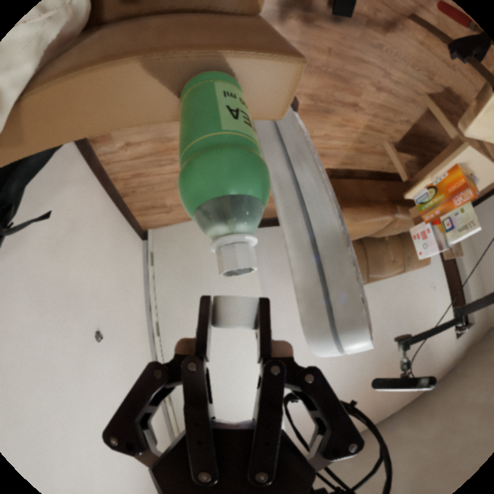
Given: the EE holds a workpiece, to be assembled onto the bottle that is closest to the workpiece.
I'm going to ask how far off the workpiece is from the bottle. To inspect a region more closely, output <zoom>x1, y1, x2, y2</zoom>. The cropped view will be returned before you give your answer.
<zoom>170, 250, 270, 350</zoom>
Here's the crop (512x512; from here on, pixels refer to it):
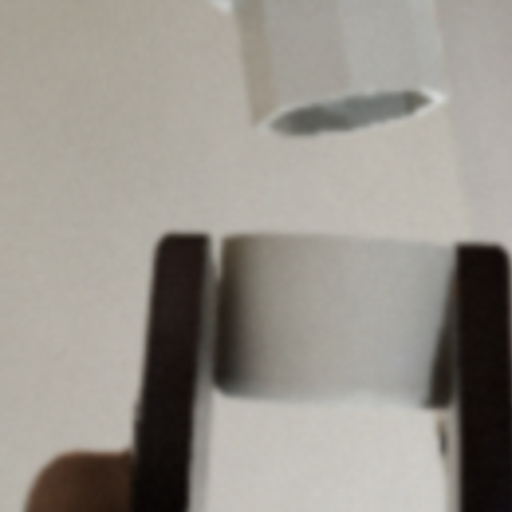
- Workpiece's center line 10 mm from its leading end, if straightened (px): (355, 328)
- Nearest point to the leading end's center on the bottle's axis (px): (371, 242)
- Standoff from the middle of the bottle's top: 16.2 mm
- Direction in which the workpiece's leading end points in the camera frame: [0.04, -0.94, 0.33]
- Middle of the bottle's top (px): (351, 114)
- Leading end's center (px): (342, 248)
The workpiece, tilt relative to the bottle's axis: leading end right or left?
Right
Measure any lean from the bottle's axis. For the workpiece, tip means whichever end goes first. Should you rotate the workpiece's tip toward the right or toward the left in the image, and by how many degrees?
Toward the left, 12°
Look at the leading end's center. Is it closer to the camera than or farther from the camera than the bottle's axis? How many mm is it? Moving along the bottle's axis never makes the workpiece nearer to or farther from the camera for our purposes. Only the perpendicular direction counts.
Can't tell exactly from this view: probably between 2.0 mm closer and 8.0 mm farther. I'd look again from closer, or from another side.
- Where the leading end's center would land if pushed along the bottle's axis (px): (323, 122)
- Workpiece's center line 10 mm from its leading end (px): (338, 329)
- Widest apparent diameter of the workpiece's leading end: 243 px
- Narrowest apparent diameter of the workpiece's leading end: 24 px
